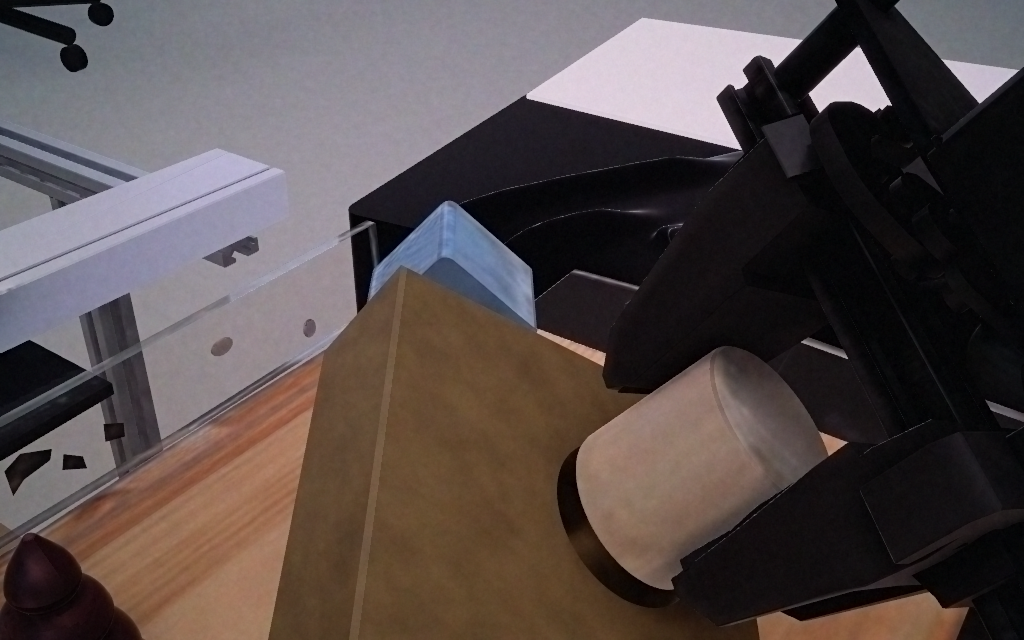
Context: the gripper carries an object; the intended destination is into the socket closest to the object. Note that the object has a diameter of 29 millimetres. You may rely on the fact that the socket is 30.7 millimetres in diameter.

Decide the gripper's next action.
Tilt the object's back end 7 degrees towards the camera, pivoting on its leading end. Shift the object 1.0 mm down in the image and 2.0 mm away from the camera. Then slide it straight in.

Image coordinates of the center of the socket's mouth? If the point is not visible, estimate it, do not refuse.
(628, 521)

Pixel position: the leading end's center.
(635, 510)

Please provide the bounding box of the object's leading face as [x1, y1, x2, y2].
[572, 434, 693, 592]

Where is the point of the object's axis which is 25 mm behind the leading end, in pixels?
(751, 438)

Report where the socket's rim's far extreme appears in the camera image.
(672, 492)

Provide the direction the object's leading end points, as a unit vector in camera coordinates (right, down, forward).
[-0.66, 0.54, 0.52]

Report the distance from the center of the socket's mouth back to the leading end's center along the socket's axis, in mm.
4.3 mm

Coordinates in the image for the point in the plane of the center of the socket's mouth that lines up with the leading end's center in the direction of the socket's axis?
(618, 521)

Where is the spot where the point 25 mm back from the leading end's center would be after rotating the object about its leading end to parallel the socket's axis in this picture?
(740, 439)

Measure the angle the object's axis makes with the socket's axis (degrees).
7 degrees

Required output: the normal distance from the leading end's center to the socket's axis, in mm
2.2 mm
